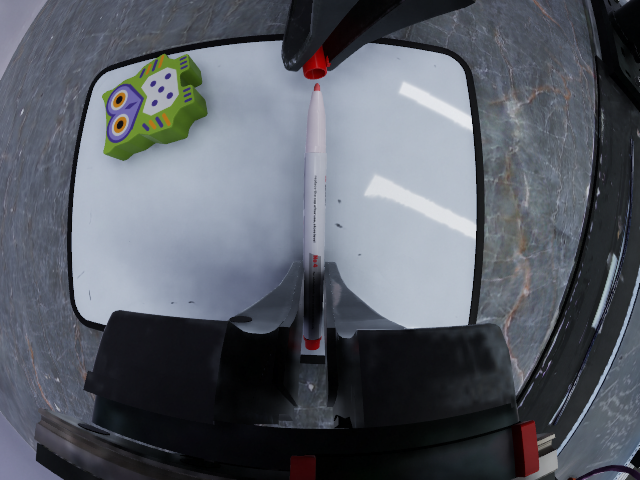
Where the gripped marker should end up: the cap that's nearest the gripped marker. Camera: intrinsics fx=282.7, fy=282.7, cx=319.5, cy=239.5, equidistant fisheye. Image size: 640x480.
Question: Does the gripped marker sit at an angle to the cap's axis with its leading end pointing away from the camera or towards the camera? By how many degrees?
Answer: Towards, 12°
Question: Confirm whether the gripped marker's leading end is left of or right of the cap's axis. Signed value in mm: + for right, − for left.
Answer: 0.0
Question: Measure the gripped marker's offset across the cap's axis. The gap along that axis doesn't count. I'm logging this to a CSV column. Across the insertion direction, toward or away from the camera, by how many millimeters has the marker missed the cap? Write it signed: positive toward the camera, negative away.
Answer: -2.8
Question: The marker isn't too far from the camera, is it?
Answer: Yes, it is.
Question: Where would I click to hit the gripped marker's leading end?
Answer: (317, 83)
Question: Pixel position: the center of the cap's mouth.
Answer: (315, 73)
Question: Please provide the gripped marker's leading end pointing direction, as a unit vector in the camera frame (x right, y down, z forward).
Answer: [0.02, -0.97, -0.26]
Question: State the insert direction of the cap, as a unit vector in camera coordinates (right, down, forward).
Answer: [-0.15, -0.99, -0.04]
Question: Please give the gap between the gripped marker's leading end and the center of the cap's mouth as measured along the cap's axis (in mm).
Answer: 3.6 mm
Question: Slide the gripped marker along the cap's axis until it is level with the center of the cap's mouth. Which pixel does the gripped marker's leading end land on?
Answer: (316, 76)
